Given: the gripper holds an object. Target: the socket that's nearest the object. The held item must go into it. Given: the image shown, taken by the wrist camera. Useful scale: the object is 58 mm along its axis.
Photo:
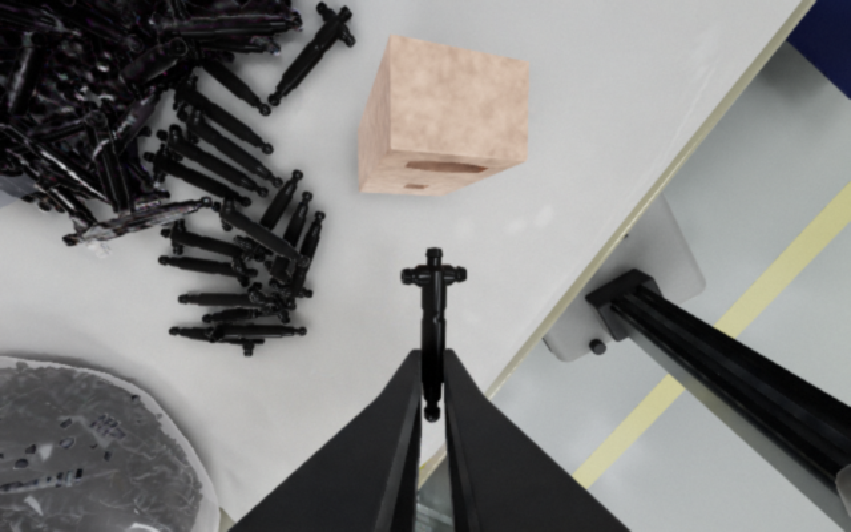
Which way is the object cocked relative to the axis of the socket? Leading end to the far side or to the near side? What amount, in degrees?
4° to the near side

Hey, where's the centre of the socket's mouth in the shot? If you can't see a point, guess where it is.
(446, 167)

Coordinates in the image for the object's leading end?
(434, 247)

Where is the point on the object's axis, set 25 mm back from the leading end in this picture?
(433, 324)

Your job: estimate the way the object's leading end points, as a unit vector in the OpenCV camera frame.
[0.01, -0.99, -0.12]

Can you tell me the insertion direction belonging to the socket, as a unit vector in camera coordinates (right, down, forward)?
[0.00, -1.00, -0.05]

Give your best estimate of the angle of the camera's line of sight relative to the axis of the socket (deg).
77

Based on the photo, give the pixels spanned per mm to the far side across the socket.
0.8

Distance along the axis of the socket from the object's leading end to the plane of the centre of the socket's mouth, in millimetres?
25 mm

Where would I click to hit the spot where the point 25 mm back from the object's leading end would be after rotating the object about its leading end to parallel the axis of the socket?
(434, 326)

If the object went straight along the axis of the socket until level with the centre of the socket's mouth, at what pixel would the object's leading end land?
(434, 167)
